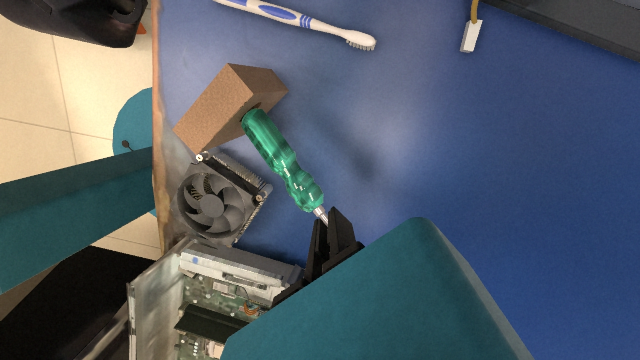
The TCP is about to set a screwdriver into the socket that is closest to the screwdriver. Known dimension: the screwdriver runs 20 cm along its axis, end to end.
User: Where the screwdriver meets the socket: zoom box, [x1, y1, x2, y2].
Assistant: [230, 80, 340, 190]
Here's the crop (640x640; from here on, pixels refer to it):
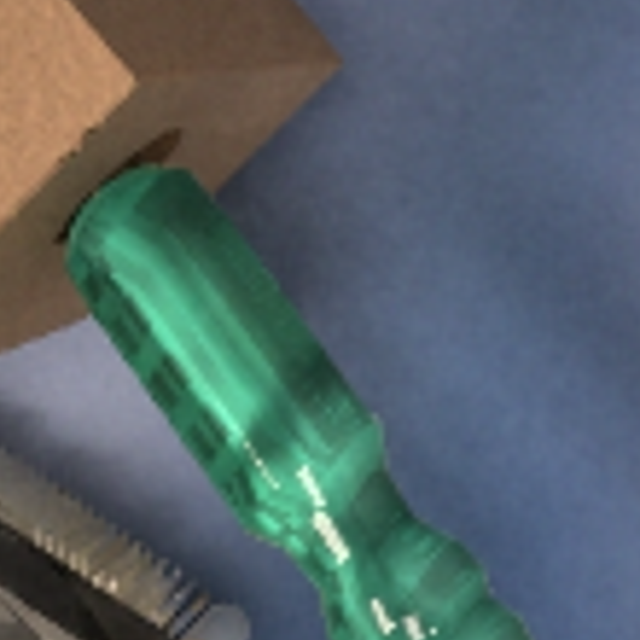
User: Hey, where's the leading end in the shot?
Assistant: (114, 205)
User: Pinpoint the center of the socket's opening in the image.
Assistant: (120, 186)
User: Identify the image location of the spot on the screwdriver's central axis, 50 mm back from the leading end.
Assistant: (315, 472)
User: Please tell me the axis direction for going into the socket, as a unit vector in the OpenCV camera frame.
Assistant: [-0.64, -0.75, -0.16]
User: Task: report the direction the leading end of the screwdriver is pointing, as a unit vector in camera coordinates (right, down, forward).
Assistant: [-0.60, -0.79, 0.08]
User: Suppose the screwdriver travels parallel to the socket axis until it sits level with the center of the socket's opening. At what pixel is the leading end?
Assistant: (105, 194)
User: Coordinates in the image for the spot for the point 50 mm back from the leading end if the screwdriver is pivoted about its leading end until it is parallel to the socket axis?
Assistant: (340, 463)
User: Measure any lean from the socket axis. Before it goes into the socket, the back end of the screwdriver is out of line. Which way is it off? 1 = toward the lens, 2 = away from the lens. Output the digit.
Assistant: 1
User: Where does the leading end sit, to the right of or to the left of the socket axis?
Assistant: left
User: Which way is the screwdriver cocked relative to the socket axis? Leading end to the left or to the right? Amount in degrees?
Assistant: right, 3.9 degrees
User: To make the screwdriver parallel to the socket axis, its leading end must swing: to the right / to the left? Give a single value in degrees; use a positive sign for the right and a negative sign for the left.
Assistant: -3.9
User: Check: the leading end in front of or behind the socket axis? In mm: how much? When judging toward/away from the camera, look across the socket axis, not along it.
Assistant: Hard to tell from this view: probably between 10 mm in front and 7 mm behind. A closer look or another angle would help.
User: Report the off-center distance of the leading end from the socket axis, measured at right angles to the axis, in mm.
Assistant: 3 mm
